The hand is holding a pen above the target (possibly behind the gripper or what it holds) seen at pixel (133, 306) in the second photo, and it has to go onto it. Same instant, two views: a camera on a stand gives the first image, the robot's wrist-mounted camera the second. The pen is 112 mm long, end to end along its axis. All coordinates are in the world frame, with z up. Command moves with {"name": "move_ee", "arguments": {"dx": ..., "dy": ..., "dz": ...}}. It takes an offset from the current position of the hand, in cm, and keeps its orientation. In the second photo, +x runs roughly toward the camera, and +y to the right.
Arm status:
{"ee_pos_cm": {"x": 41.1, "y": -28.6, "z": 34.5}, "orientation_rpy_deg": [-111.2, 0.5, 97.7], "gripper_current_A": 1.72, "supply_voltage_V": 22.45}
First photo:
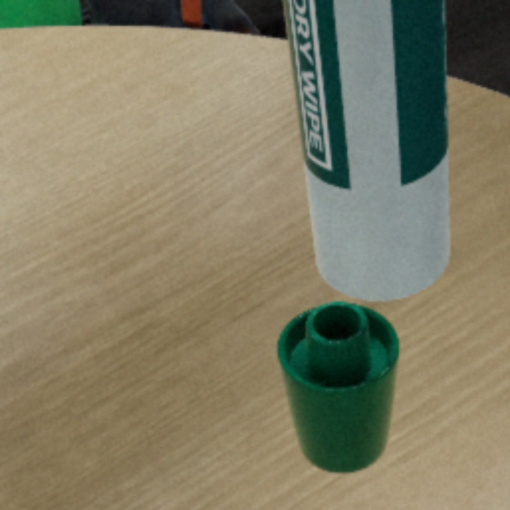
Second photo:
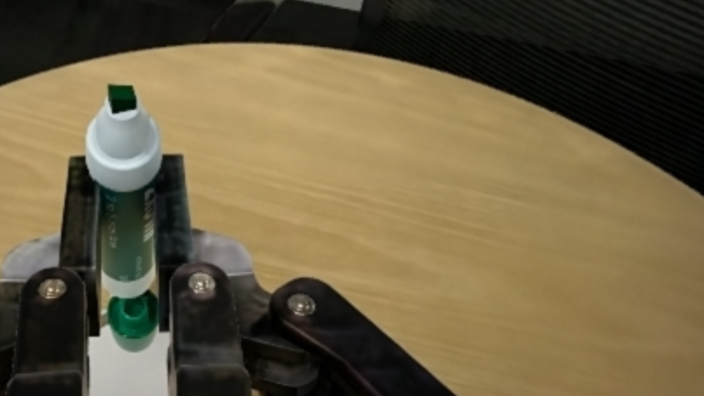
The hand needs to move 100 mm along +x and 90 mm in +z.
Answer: {"name": "move_ee", "arguments": {"dx": 10.0, "dy": 0.0, "dz": 9.0}}

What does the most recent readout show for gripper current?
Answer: 1.72 A
